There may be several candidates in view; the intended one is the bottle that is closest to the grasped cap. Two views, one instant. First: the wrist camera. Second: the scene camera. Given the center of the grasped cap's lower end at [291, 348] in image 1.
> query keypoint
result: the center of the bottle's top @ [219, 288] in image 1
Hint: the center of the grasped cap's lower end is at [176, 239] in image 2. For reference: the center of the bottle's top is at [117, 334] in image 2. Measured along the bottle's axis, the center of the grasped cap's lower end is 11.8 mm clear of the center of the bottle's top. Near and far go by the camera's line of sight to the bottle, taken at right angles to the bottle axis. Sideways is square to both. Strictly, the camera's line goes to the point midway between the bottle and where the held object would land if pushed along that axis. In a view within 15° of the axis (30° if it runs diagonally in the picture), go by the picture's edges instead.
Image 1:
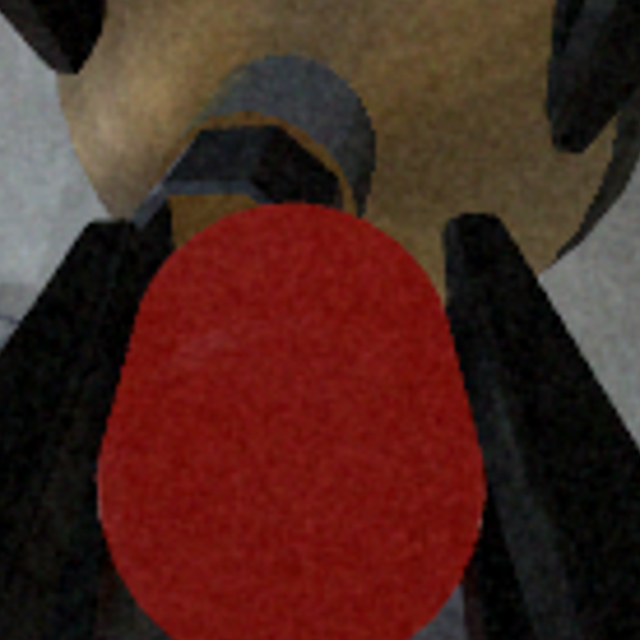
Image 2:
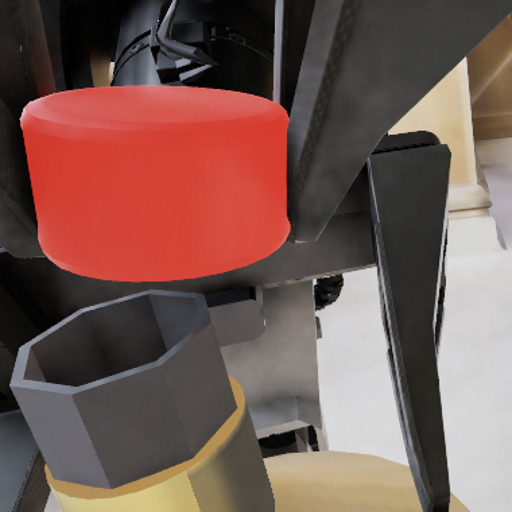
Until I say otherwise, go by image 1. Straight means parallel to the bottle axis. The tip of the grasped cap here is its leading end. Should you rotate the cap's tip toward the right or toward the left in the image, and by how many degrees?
Toward the right, 9.8°

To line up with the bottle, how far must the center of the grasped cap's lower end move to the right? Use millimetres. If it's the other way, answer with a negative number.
-9.5

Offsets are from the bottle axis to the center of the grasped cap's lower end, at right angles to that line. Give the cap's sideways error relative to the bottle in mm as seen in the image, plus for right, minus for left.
+9.5 mm

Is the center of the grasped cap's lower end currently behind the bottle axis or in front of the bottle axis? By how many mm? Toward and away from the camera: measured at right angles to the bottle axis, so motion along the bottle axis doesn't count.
In front, 5.3 mm
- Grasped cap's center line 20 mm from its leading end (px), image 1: [290, 505]
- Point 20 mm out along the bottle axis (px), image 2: [70, 207]
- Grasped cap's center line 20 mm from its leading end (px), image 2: [165, 101]
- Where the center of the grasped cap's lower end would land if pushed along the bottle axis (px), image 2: [197, 309]
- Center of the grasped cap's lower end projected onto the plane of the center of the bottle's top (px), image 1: [311, 283]

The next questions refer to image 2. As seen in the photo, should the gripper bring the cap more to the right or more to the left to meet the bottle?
It should bring it more to the left.
